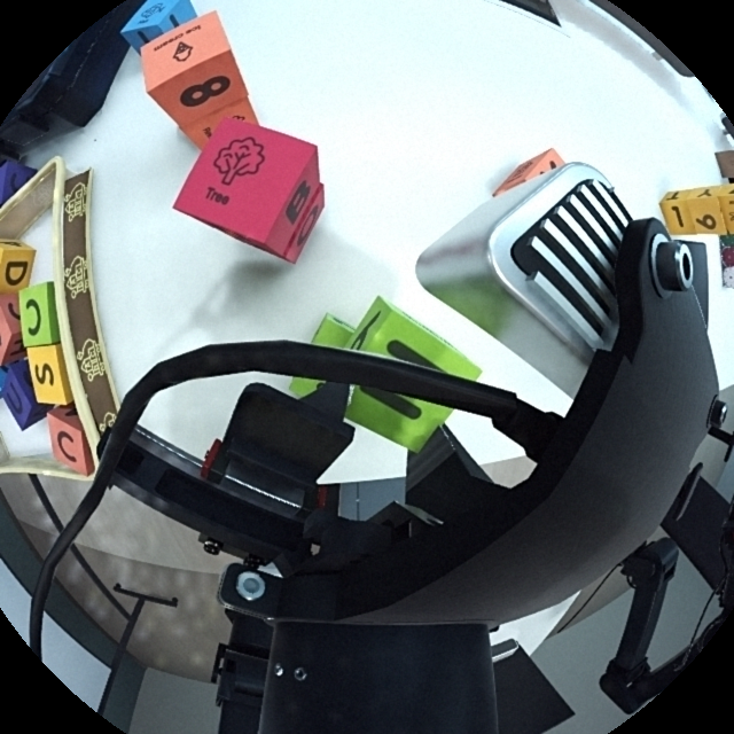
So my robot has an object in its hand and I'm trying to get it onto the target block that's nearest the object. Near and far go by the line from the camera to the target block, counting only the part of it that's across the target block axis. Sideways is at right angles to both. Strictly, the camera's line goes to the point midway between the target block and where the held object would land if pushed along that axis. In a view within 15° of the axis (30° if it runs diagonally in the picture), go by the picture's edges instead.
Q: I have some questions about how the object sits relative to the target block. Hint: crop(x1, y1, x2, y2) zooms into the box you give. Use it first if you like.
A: crop(170, 190, 530, 550)
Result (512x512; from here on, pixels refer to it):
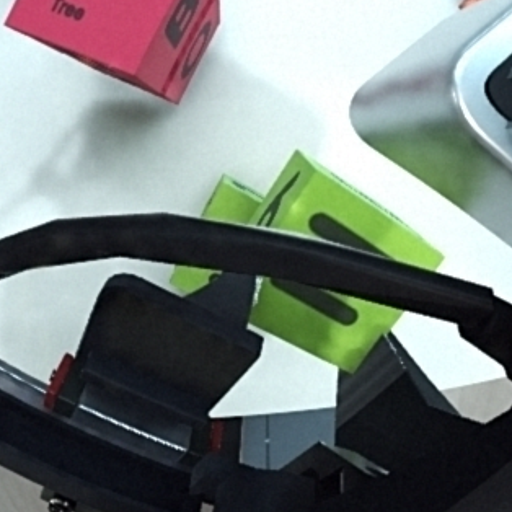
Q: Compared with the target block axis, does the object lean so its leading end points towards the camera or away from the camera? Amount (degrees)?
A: 3.9° towards
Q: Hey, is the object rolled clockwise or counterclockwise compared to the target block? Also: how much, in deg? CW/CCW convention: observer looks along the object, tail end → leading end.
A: 1.4° clockwise
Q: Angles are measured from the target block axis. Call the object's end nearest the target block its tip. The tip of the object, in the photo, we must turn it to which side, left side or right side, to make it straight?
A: left
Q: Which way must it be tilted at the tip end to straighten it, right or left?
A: left
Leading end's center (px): [314, 233]
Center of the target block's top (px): [246, 261]
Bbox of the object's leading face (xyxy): [229, 148, 396, 307]
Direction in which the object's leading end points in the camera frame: [-0.08, -0.35, 0.94]
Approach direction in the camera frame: [-0.12, -0.25, 0.96]
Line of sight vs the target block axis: 16.2°
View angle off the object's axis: 19.9°
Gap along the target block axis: 9 mm
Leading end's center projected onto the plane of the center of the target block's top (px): [309, 228]
